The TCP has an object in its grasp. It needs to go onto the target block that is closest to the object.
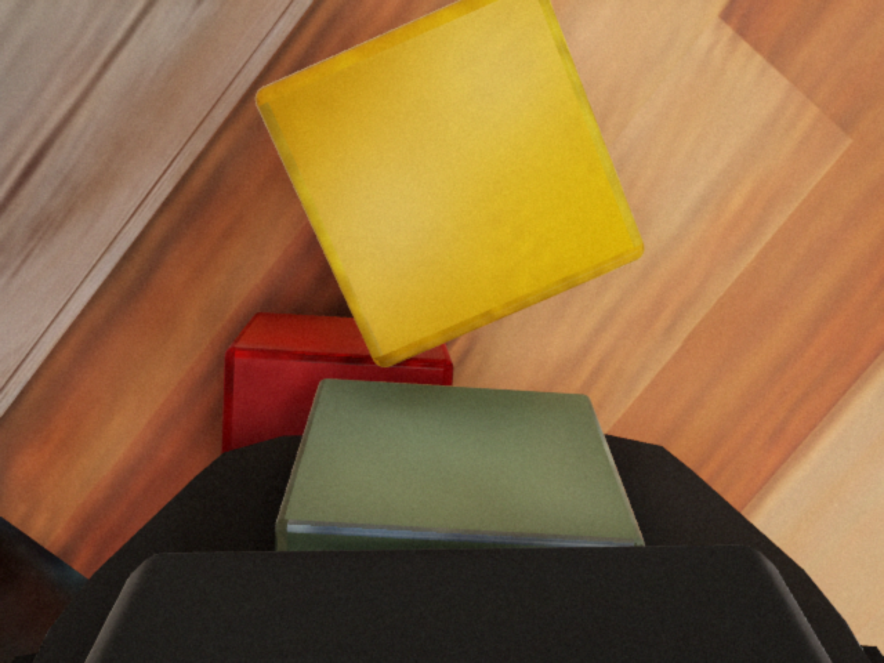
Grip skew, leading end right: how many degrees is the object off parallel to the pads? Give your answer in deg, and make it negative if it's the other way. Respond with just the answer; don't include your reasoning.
0.5
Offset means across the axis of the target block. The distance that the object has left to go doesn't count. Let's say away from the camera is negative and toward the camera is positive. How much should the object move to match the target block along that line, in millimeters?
-1.6 mm
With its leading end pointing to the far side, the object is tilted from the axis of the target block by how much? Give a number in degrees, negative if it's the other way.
-10.3
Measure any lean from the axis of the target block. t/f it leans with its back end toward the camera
false
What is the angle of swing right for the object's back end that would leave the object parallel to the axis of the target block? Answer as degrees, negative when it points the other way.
3.7
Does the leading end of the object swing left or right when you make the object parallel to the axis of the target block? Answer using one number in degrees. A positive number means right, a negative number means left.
-3.7
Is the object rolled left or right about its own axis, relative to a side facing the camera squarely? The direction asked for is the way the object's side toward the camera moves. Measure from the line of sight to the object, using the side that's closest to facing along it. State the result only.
Right
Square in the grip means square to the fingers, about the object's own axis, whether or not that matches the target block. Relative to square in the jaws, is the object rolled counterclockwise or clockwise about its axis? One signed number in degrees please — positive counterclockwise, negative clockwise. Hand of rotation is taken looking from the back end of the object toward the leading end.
-4.4
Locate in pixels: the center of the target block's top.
[334, 462]
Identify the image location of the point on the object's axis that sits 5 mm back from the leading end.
[446, 527]
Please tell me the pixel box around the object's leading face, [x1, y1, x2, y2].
[314, 375, 591, 615]
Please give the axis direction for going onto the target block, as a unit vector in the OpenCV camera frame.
[-0.07, -0.18, 0.98]
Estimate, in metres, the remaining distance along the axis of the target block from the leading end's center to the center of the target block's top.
0.0198 m
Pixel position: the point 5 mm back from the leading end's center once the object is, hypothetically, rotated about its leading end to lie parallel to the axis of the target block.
[449, 519]
